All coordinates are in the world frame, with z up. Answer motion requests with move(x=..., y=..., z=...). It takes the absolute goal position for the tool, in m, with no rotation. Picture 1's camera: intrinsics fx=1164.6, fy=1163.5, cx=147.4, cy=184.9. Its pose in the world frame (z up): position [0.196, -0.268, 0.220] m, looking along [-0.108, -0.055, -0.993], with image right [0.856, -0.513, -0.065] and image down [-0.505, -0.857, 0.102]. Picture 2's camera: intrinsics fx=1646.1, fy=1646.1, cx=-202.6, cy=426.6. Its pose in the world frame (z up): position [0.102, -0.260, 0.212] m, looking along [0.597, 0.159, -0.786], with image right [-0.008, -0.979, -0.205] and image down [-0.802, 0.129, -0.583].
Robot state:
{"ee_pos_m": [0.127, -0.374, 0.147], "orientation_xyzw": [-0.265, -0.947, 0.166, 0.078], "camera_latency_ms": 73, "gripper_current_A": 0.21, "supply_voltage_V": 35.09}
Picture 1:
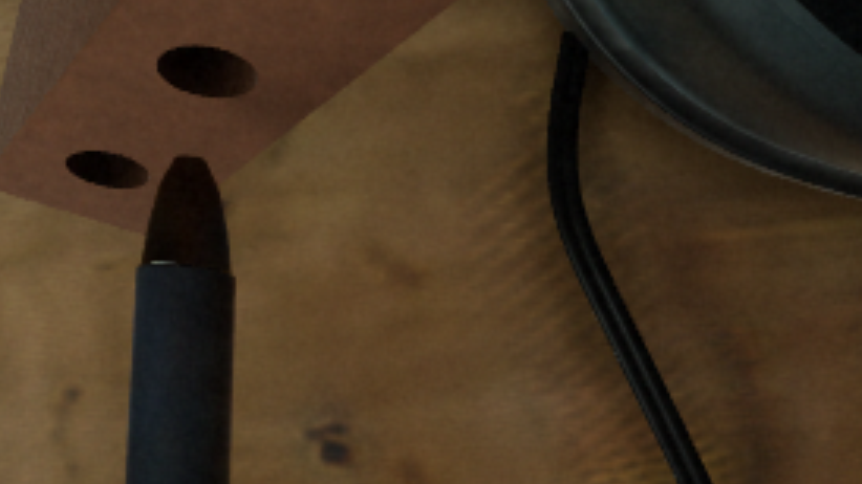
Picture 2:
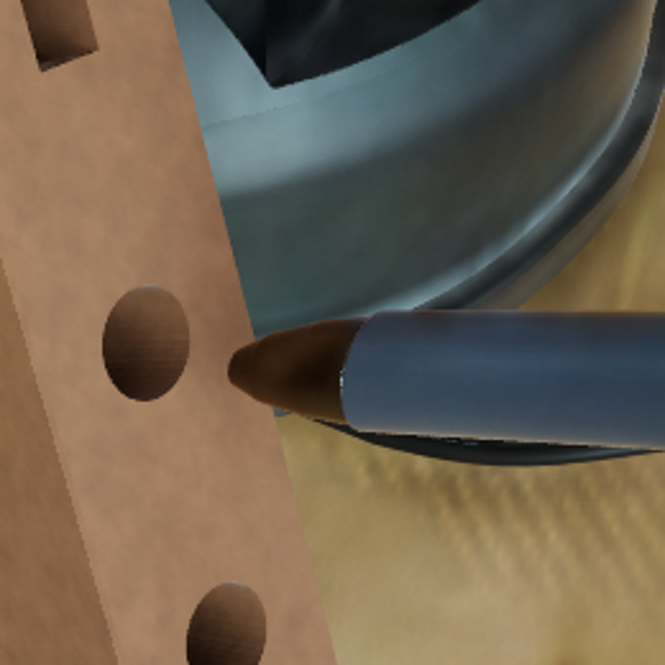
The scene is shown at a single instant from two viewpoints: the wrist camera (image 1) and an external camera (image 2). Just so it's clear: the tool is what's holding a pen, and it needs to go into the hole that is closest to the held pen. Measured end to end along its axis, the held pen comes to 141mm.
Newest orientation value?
[-0.265, -0.947, 0.166, 0.078]
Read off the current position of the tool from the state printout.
[0.127, -0.374, 0.147]
